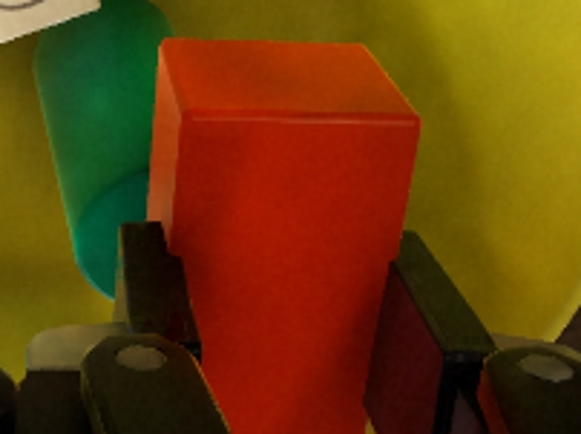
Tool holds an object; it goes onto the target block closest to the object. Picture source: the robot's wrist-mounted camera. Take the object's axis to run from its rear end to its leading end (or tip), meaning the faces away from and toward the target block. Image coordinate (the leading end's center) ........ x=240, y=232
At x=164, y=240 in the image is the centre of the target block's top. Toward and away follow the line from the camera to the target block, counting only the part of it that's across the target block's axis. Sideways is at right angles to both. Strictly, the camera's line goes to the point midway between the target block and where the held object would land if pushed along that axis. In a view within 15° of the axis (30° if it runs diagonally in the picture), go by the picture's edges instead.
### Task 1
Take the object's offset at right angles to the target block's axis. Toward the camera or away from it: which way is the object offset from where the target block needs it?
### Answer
Toward

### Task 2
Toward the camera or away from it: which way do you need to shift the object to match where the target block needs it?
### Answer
Away

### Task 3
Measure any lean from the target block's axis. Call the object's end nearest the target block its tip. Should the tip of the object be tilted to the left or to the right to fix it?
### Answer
The tip should be tilted to the left.

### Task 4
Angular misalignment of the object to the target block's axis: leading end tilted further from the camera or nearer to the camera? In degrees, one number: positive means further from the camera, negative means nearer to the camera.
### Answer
12

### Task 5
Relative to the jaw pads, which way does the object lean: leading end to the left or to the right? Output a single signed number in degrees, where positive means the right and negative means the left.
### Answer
0

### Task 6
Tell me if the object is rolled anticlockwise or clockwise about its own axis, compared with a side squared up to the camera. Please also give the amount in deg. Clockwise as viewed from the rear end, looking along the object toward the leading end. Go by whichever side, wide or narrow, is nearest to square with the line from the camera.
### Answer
Clockwise, 22 deg

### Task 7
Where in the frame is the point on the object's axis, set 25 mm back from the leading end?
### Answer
x=267, y=314

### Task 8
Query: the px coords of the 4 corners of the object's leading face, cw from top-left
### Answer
x=159, y=35, x=366, y=41, x=310, y=401, x=131, y=396

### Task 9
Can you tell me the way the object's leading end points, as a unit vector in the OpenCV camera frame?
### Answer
[0.00, -0.47, 0.89]

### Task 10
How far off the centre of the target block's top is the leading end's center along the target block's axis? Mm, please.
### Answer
8.2 mm

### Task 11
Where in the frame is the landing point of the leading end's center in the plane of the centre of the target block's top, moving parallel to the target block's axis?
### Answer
x=227, y=201

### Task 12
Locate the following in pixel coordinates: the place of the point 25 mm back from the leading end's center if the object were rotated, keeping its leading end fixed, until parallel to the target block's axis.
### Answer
x=284, y=340
